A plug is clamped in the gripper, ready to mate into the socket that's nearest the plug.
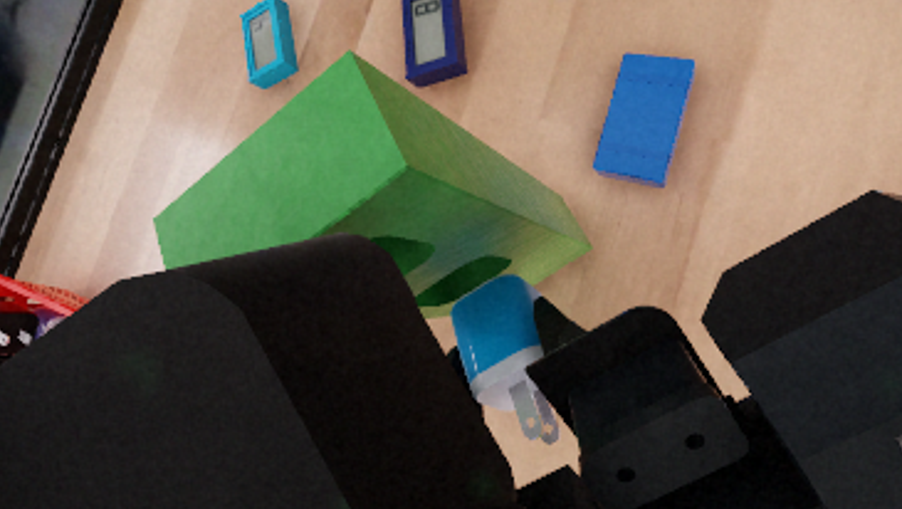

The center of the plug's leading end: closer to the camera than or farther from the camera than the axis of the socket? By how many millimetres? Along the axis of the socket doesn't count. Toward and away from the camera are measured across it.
Hard to tell from this view: somewhere between 7.0 mm closer and 9.0 mm farther. I'd look again from closer, or from another side.

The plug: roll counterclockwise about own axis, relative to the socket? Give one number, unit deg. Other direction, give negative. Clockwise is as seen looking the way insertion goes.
-2

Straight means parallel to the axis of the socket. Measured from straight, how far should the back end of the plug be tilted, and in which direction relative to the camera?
20°, away from the camera

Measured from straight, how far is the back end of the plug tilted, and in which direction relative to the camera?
20°, toward the camera

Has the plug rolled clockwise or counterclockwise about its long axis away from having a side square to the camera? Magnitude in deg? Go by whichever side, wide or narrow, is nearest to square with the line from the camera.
21° counterclockwise

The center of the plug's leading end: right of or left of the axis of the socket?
Right

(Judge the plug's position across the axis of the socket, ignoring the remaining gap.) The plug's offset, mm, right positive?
7.7 mm

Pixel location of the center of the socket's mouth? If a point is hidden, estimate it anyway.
(462, 282)

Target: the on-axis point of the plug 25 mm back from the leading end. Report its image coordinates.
(517, 361)

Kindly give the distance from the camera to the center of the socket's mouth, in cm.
18.5 cm

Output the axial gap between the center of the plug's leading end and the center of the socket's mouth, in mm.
10.7

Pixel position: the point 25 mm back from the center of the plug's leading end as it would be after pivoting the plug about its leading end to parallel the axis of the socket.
(527, 363)

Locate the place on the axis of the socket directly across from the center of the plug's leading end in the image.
(475, 308)

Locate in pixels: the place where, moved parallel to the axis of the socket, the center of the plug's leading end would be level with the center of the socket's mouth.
(482, 274)

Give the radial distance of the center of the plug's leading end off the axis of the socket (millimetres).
8.3
